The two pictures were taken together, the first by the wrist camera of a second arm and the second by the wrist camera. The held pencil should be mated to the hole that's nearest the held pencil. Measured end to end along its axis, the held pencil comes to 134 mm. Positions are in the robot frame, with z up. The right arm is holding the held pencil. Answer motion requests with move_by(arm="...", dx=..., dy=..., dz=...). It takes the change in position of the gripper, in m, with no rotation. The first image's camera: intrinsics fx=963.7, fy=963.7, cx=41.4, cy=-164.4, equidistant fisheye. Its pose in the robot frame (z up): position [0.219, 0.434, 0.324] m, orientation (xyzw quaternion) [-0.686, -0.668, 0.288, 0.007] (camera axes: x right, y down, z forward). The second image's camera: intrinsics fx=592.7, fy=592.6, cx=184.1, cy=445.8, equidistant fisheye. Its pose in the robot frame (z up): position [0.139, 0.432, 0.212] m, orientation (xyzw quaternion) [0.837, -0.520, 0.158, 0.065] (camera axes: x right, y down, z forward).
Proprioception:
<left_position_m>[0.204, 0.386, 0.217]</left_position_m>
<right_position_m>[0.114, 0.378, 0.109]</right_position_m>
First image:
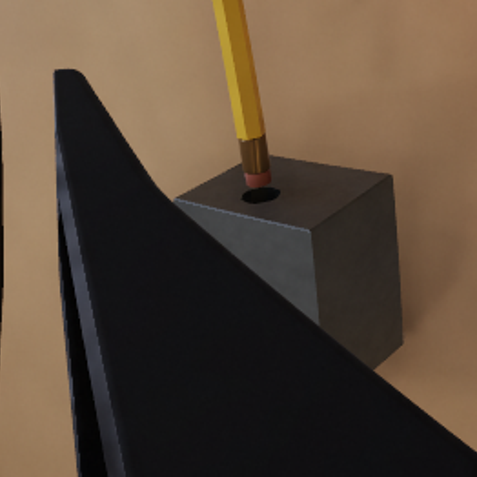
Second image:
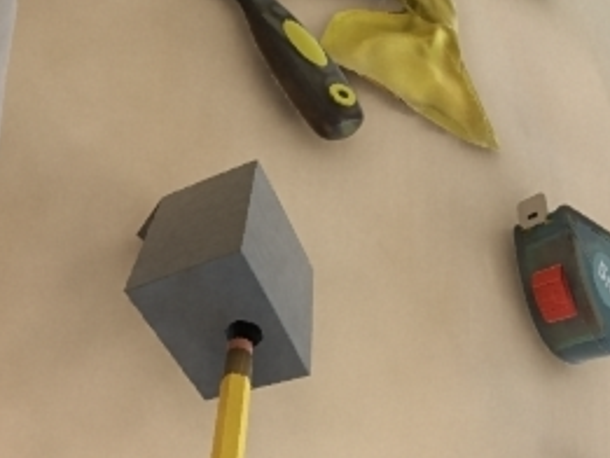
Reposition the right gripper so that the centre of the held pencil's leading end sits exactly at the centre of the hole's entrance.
move_by(arm="right", dx=0.003, dy=0.000, dz=0.001)

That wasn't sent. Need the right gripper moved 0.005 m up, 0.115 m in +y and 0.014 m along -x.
move_by(arm="right", dx=-0.014, dy=0.115, dz=0.005)
